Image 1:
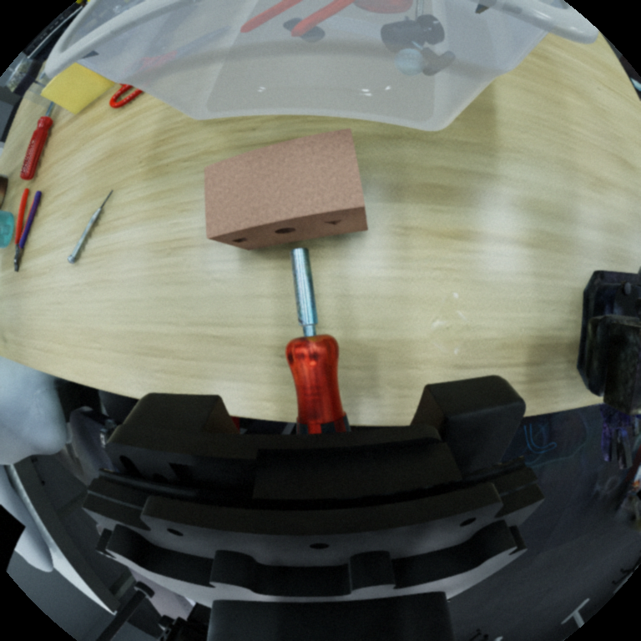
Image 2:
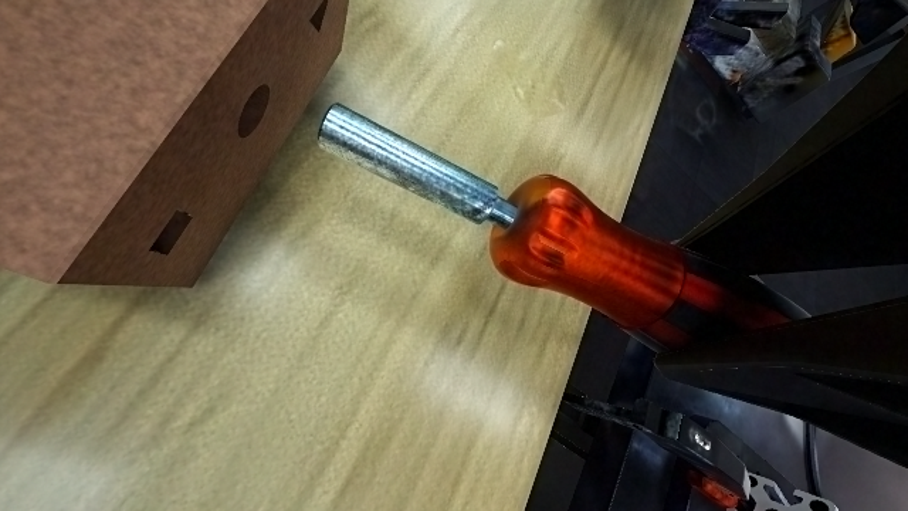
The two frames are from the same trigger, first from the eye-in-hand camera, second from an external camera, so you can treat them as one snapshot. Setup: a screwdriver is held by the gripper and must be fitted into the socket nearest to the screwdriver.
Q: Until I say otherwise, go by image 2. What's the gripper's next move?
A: Swing the screwdriver's back end 4° toward the bottom of the picture and 5° away from the viewer, pivoting on its leading end. Move the screwdriver 5.2 mm toward the bottom of the picture and 3.6 mm toward the viewer. Then push it straight in.
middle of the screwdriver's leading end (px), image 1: [299, 250]
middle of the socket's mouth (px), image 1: [285, 230]
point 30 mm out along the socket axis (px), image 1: [291, 284]
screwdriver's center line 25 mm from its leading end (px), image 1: [304, 295]
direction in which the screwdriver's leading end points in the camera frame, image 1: [-0.13, -0.99, 0.03]
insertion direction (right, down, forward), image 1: [-0.12, -0.99, -0.08]
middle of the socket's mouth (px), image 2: [254, 111]
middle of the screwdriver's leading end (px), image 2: [326, 124]
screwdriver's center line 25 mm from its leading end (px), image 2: [431, 177]
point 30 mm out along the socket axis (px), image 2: [391, 189]
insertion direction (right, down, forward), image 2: [-0.83, -0.44, -0.33]
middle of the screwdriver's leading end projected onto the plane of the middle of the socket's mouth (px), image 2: [271, 91]
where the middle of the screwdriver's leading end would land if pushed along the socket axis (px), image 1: [296, 229]
